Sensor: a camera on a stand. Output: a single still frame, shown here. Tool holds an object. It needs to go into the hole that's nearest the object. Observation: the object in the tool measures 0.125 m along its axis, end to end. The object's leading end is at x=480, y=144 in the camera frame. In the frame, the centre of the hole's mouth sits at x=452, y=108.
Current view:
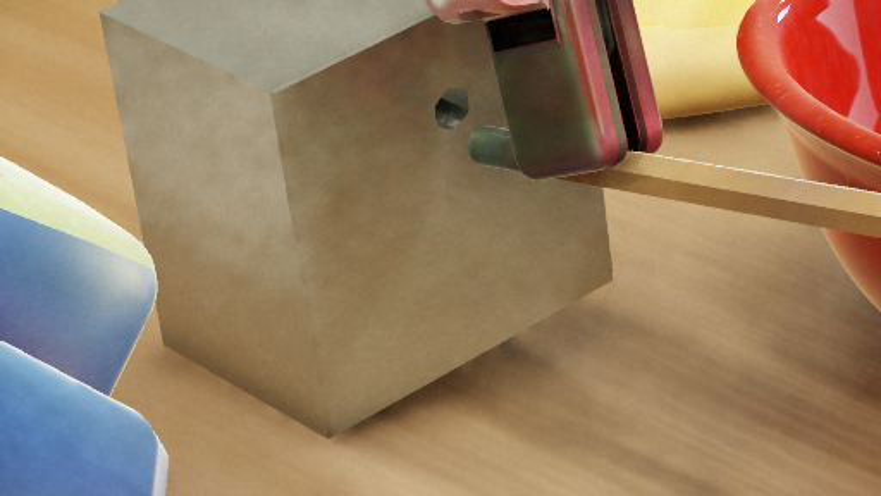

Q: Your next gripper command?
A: Swing the object's rear end 10° toward the bottom of the picture and 4° away from the viewer, pivoting on its leading end. Move the object 3.6 mm toward the top of the picture and 1.7 mm away from the viewer. Then guide it straight in.
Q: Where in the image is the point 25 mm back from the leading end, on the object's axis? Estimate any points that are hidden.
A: x=581, y=162
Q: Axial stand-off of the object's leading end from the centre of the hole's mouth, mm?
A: 11.6 mm
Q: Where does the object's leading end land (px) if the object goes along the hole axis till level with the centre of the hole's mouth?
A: x=436, y=124
